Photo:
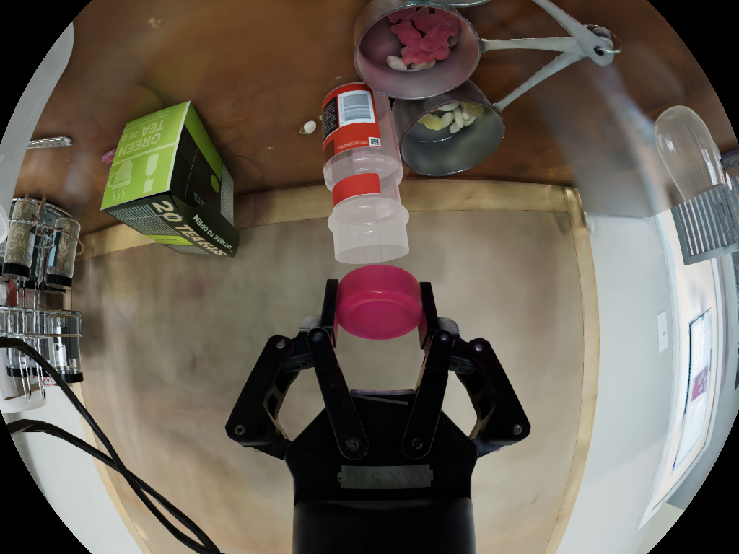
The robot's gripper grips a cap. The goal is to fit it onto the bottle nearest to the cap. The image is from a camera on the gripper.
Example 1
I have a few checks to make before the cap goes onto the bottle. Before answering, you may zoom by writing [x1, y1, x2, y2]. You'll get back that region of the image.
[250, 160, 440, 350]
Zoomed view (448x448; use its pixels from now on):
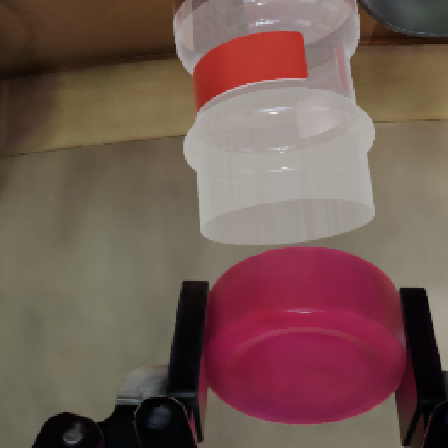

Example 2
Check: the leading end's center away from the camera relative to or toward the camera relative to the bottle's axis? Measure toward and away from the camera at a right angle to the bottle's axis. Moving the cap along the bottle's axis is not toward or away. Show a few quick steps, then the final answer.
Leading end at (303, 315), bottle at (281, 157)
Gap along the axis ≈ 41.1 mm
Pushed straight on, it lands at (288, 170)
Its miss has a component of 13.2 px away from the camera
Scale that way ≈ 1.2 px/mm
Offset = 13.2 / 1.2 = 11.0 mm
Final answer: away

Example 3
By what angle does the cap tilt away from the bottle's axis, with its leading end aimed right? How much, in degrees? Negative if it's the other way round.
4

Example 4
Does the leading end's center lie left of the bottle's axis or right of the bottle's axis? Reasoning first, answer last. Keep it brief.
Leading end at (303, 315), bottle at (281, 157)
Gap along the axis ≈ 41.1 mm
Pushed straight on, it lands at (288, 170)
Its miss has a component of 5.6 px right
Scale that way ≈ 3.65 px/mm
Offset = 5.6 / 3.65 = 1.5 mm
Final answer: right

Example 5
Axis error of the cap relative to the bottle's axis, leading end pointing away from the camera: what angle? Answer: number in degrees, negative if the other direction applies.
34

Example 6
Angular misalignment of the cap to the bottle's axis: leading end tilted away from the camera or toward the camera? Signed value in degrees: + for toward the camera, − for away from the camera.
-34
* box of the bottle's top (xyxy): [190, 121, 372, 186]
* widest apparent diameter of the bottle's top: 182 px
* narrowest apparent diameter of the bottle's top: 63 px
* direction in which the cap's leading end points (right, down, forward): [0.01, -0.73, 0.68]
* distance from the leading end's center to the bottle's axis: 11.1 mm
